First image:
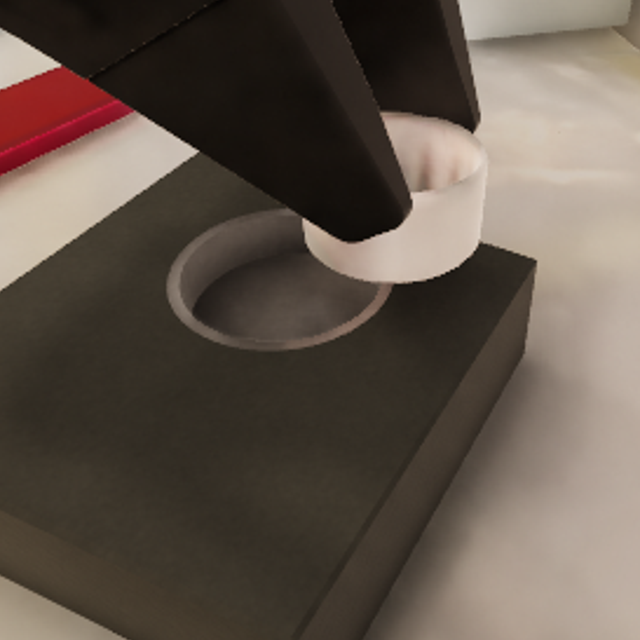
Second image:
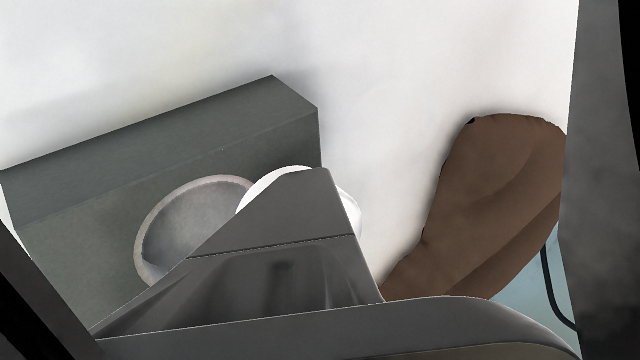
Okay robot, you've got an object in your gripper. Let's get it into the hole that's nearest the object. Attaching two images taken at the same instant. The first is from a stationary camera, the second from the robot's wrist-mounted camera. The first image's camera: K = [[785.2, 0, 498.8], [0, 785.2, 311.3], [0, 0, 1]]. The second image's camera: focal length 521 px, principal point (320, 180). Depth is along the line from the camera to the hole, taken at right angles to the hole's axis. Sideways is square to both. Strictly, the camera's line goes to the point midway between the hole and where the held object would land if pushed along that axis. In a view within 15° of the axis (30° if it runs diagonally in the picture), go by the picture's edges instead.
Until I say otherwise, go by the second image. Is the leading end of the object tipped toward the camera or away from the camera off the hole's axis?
Away

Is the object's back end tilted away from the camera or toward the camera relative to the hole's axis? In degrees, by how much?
5 degrees toward

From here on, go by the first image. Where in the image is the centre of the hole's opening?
(283, 272)

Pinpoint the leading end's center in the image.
(393, 236)

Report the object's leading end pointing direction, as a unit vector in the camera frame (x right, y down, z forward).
[-0.06, 0.80, 0.60]

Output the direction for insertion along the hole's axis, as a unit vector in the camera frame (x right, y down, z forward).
[-0.08, 0.74, 0.67]

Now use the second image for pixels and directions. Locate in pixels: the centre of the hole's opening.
(206, 237)

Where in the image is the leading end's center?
(282, 212)

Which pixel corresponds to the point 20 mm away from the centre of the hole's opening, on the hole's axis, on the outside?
(241, 286)

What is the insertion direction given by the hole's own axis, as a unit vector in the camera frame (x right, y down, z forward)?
[-0.56, -0.50, 0.67]

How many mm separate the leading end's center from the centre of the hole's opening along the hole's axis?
10.0 mm

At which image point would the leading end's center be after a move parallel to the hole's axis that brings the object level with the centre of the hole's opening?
(263, 192)

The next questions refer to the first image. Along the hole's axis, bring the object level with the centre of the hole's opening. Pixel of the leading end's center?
(394, 284)
